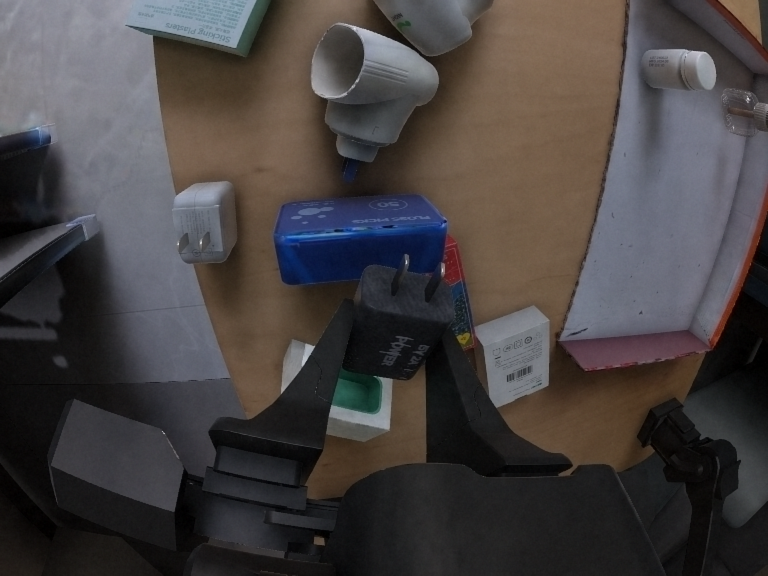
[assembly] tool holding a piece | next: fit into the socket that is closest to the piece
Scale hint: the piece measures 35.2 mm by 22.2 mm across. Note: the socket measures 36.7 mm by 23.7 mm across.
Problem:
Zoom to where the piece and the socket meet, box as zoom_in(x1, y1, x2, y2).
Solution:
zoom_in(240, 190, 520, 470)
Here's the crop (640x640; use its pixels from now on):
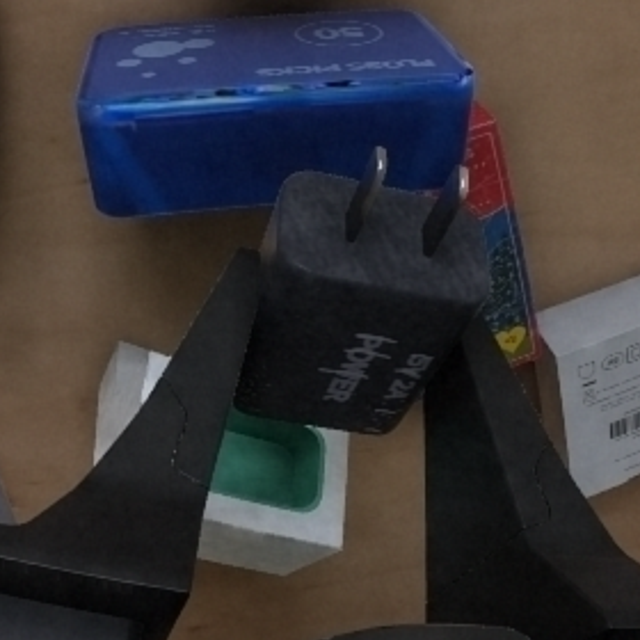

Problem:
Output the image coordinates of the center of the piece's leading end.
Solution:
(313, 380)

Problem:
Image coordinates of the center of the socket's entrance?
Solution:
(255, 454)

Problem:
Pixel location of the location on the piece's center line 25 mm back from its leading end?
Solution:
(350, 308)

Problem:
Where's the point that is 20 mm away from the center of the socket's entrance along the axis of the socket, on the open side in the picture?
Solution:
(287, 429)

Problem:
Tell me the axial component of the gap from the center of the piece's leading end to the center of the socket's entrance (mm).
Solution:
56.1

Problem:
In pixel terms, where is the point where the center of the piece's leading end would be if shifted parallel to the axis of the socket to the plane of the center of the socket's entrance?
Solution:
(214, 463)

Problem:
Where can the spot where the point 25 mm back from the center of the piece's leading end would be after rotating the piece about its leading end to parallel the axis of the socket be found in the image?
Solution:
(376, 326)

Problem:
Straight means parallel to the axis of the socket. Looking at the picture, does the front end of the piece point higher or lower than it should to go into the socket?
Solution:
lower

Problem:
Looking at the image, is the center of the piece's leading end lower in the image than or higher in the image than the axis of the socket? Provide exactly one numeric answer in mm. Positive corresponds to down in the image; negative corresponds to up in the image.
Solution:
4.4

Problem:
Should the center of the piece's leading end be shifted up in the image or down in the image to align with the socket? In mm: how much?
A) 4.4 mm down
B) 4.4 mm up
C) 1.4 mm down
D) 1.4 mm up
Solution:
B

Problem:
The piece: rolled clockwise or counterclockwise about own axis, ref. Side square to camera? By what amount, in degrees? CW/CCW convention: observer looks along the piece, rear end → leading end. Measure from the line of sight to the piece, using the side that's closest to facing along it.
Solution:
21 deg counterclockwise

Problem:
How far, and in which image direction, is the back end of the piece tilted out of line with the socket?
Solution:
11° to the left

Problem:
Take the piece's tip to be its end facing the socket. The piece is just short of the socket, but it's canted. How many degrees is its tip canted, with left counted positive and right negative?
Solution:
-11°

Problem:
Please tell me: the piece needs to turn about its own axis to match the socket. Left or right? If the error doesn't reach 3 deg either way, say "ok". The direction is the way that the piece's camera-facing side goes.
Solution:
ok

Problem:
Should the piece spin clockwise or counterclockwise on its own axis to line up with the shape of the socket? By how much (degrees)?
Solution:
1 deg clockwise

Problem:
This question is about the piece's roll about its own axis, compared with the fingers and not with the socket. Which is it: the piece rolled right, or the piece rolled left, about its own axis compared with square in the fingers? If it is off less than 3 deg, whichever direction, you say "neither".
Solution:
neither

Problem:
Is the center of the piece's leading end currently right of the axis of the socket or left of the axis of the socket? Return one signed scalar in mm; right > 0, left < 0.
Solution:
-10.8

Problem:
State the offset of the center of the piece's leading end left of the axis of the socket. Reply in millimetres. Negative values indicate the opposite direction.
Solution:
10.8
